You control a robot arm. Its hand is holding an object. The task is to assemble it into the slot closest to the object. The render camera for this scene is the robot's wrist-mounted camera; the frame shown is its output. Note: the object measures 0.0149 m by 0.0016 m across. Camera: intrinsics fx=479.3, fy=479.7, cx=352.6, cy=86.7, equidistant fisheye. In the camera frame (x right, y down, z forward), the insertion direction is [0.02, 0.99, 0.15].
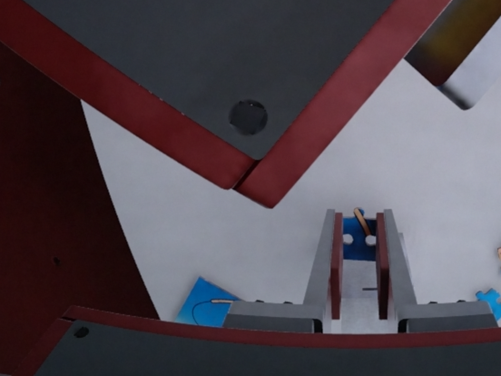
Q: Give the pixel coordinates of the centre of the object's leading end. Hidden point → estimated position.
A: (359, 259)
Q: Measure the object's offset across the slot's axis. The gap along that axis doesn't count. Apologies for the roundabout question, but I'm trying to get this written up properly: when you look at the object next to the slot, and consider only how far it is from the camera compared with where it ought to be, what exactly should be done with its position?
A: Move it closer to the camera
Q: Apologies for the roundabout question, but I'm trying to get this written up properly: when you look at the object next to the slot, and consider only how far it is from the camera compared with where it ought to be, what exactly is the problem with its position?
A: It's too far from the camera
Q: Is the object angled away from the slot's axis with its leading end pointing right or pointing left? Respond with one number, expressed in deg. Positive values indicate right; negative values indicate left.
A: -1
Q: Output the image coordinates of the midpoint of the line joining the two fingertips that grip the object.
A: (359, 236)
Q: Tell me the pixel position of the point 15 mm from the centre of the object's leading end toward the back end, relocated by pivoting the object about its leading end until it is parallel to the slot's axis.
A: (358, 228)
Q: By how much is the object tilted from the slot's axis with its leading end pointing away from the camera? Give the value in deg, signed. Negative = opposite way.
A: 3
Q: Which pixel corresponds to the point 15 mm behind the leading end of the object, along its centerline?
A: (359, 229)
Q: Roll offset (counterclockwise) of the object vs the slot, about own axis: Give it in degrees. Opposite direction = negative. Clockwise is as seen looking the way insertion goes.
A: -8
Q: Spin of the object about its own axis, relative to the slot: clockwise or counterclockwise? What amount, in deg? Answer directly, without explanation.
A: 8° clockwise
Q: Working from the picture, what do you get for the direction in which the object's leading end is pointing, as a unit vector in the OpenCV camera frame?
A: [0.01, 0.98, 0.20]
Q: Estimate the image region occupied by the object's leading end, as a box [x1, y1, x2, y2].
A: [341, 257, 377, 261]
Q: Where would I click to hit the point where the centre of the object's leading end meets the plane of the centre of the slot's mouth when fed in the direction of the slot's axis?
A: (359, 279)
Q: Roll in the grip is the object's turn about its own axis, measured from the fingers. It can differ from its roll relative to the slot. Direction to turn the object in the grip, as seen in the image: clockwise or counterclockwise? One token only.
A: counterclockwise
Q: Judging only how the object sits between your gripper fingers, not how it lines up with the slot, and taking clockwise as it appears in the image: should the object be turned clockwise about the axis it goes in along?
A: No
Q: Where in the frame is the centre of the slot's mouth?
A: (381, 288)
